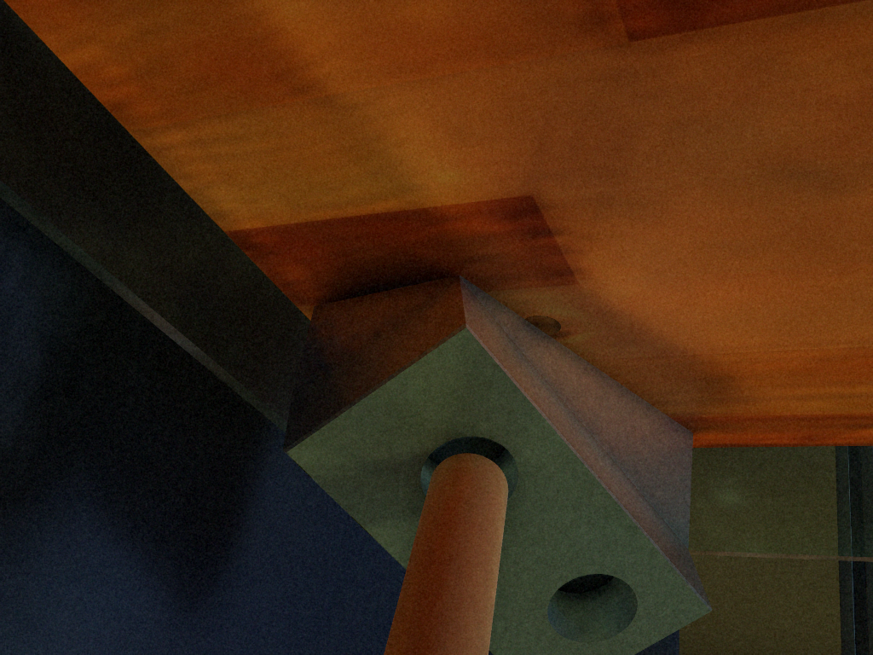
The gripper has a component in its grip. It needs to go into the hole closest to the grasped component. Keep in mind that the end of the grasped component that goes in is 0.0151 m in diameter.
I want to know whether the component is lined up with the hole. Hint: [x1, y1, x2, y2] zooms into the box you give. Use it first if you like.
[320, 325, 650, 655]
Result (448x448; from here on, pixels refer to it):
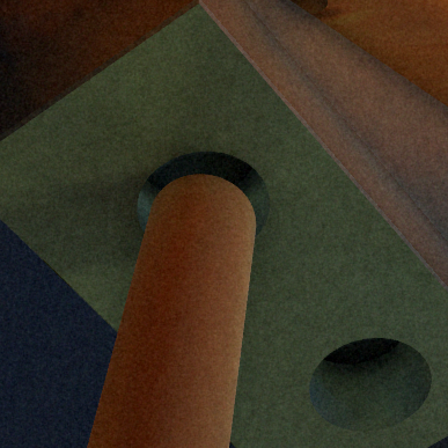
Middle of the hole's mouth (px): (203, 207)
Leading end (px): (202, 220)
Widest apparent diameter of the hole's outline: 133 px
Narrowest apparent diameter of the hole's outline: 108 px
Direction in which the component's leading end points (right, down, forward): [0.12, -0.36, 0.93]
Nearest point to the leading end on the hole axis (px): (205, 222)
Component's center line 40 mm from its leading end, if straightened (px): (226, 428)
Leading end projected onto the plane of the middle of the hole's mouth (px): (201, 205)

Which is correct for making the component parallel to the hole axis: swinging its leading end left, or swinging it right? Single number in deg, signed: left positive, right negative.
8

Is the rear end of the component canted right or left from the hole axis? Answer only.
Left

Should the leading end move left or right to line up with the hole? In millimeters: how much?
Right, 0.3 mm

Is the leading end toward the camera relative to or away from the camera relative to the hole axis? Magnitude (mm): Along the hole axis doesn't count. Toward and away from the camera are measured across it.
Toward, 0.4 mm

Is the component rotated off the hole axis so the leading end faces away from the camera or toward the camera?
Away
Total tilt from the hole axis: 11°
